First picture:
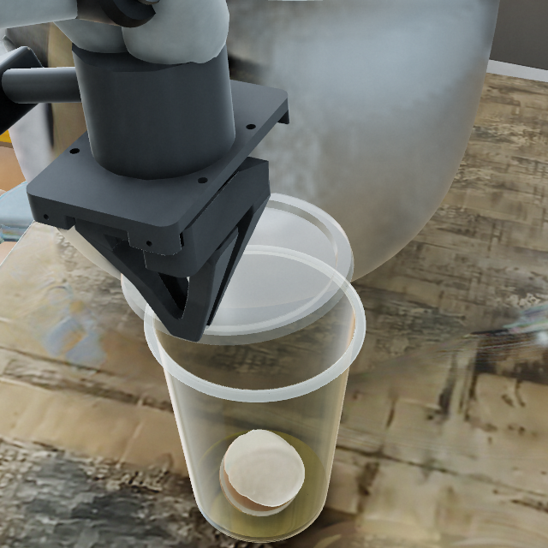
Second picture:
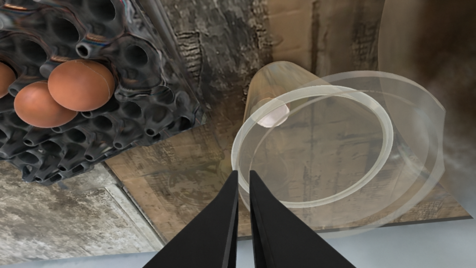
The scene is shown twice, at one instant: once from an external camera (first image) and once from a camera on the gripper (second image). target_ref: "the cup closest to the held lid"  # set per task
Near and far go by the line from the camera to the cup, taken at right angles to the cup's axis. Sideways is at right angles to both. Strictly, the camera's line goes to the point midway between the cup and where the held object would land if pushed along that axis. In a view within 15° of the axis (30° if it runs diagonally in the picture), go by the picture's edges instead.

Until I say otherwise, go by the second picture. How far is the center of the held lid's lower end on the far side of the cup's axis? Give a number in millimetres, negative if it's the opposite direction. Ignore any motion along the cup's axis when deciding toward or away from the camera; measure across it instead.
-8.5
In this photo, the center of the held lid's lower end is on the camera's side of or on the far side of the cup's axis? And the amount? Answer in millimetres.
camera's side, 8.5 mm
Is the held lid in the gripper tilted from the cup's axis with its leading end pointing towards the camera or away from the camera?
away
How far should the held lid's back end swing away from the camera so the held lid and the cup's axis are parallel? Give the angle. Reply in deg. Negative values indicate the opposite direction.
4.6
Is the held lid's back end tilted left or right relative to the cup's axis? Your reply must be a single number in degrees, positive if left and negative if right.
-2.1
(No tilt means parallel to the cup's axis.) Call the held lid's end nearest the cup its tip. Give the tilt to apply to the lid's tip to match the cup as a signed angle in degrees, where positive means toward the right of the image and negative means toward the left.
+2.1°
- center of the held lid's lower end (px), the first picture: (237, 265)
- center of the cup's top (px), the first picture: (255, 314)
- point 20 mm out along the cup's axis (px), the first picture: (255, 284)
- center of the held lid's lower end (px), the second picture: (334, 171)
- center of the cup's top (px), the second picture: (309, 161)
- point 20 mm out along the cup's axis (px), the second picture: (318, 183)
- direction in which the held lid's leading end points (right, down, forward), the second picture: [0.01, -0.50, 0.87]
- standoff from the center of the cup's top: 22.4 mm
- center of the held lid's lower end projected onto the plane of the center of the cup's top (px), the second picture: (321, 147)
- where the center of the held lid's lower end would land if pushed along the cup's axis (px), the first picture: (237, 299)
